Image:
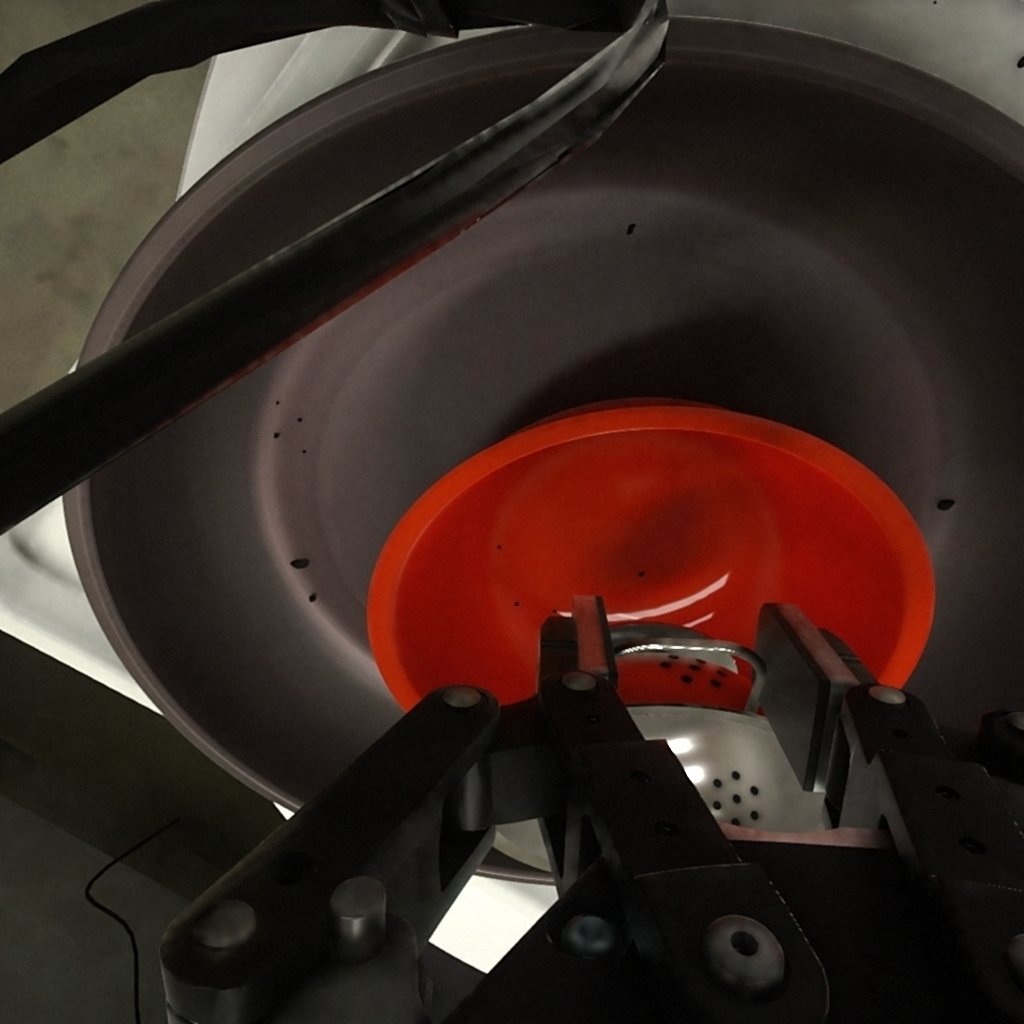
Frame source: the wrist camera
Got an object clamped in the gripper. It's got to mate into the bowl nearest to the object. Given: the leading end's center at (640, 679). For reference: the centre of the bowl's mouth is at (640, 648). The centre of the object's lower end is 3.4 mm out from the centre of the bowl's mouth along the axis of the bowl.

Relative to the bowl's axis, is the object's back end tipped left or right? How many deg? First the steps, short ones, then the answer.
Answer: Leading end at (640, 679)
10 mm back along its center line: (642, 709)
If it were straight, that would be at (643, 707)
The difference has a component of 0.7 px left
At about 3.5 px/mm, that's 0.7 / 3.5 = 0.2 mm
Its back end leans asin(0.2 / 10) = 1° that way, so its leading end points right
Final answer: Left, 1°

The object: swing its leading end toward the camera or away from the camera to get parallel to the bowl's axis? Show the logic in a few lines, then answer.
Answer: Leading end at (640, 679)
10 mm back along its center line: (642, 709)
If it were straight, that would be at (643, 707)
The difference has a component of 2.4 px away from the camera
At about 2.21 px/mm, that's 2.4 / 2.21 = 1.1 mm
Its back end leans asin(1.1 / 10) = 6° that way, so its leading end points toward the camera
Final answer: Away

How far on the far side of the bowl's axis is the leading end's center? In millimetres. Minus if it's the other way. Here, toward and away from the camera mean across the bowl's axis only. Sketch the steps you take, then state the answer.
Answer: Leading end at (640, 679), bowl at (640, 648)
Gap along the axis ≈ 3.4 mm
Pushed straight in, it lands at (639, 671)
Its miss has a component of 22.3 px away from the camera
Scale that way ≈ 2.26 px/mm
Offset = 22.3 / 2.26 = 9.9 mm
Final answer: 9.9

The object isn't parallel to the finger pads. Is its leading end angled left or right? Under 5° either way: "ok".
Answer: ok

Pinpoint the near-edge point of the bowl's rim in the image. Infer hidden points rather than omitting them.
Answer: (617, 426)

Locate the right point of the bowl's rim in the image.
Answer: (916, 626)

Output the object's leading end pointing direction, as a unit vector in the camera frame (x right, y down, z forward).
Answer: [0.05, -0.69, 0.72]

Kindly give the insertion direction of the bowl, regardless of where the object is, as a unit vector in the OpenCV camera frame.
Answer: [0.05, -0.61, 0.79]

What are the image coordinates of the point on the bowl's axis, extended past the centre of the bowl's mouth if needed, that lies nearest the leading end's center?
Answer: (641, 657)

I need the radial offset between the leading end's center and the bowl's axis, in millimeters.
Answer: 9.9 mm

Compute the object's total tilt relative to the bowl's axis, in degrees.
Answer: 6°
